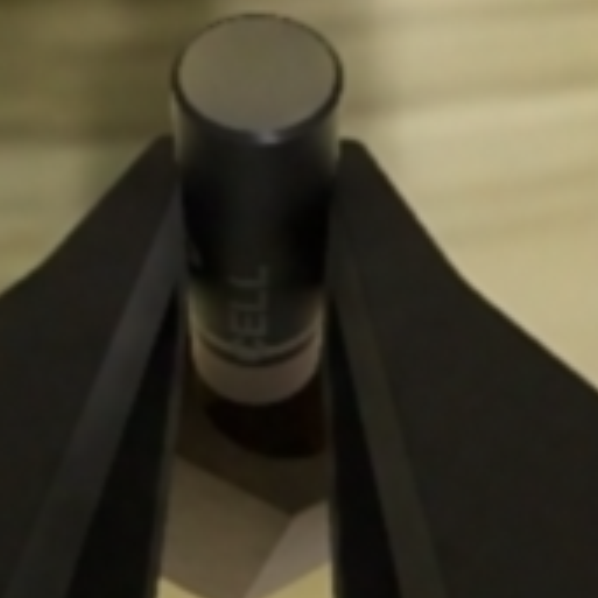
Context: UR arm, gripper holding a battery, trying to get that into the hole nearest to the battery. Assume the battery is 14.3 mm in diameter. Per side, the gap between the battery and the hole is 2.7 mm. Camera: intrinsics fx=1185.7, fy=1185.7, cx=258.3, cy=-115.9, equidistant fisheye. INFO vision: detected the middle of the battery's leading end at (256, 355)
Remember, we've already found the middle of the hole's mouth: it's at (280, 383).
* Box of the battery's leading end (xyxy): [195, 304, 316, 408]
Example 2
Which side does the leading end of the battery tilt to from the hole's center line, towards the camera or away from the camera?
Away
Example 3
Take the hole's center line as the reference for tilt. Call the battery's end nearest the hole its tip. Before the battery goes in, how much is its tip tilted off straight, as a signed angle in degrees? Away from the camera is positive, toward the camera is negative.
+8°
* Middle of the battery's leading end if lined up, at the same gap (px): (281, 380)
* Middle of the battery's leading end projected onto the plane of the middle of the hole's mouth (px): (254, 358)
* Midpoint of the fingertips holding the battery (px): (258, 184)
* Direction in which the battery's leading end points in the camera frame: [0.00, 0.77, 0.64]
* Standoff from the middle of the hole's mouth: 0.8 mm
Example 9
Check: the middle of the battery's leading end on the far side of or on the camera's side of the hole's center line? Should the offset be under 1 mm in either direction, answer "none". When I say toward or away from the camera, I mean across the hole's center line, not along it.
Far side
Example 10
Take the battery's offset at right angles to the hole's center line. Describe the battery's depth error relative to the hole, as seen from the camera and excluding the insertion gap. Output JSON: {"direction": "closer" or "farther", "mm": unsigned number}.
{"direction": "farther", "mm": 1.9}
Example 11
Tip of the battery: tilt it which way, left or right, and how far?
10° to the left
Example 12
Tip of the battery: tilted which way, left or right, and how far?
10° to the right
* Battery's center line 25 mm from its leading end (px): (256, 239)
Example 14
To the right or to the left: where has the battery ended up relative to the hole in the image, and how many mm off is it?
To the left, 3.8 mm
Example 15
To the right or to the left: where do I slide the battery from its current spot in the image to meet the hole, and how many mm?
To the right, 3.8 mm
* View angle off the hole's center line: 32°
